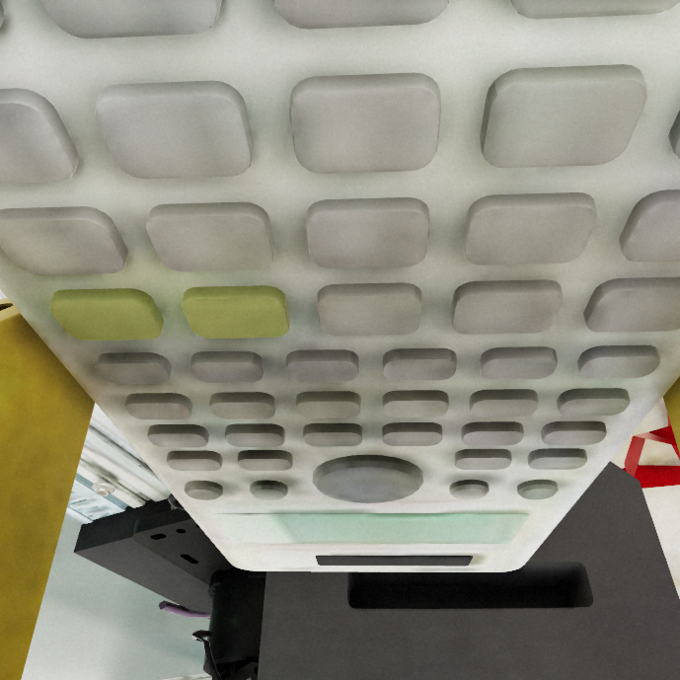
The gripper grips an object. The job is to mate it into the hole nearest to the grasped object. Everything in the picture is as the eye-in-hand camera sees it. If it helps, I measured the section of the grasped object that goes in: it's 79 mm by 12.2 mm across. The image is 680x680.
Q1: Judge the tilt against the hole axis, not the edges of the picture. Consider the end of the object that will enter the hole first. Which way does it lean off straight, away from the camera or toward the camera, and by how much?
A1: Away from the camera, 9.3°
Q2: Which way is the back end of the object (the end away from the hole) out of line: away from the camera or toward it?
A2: Toward it
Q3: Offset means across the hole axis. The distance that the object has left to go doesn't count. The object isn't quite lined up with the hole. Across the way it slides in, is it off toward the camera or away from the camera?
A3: toward
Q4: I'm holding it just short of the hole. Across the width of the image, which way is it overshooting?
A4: To the left.
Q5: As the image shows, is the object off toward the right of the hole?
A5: No
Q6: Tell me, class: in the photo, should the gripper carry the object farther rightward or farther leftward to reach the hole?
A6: It should carry it farther rightward.
